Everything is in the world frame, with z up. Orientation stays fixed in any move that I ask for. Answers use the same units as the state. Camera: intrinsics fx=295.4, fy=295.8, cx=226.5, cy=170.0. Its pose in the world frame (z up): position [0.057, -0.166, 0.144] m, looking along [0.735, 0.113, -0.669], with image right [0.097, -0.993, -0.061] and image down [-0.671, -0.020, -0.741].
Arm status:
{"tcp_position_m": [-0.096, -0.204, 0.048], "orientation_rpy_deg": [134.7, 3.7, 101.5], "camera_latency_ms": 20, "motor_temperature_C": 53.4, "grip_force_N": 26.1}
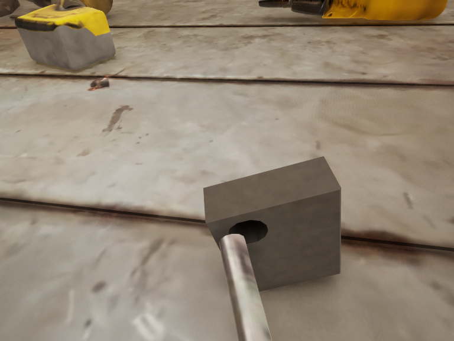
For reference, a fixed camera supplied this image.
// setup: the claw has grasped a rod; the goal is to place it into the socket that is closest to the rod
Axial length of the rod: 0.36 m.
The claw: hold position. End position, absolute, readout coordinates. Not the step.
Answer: [-0.096, -0.204, 0.048]
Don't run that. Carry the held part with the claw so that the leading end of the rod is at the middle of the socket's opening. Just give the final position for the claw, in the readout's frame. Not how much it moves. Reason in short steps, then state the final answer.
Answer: Now at [-0.096, -0.204, 0.048]
Move by [0.006, -0.005, -0.004]
x: -0.096 + 0.006 = -0.090
y: -0.204 - 0.005 = -0.209
z: 0.048 - 0.004 = 0.044
Answer: [-0.090, -0.209, 0.044]
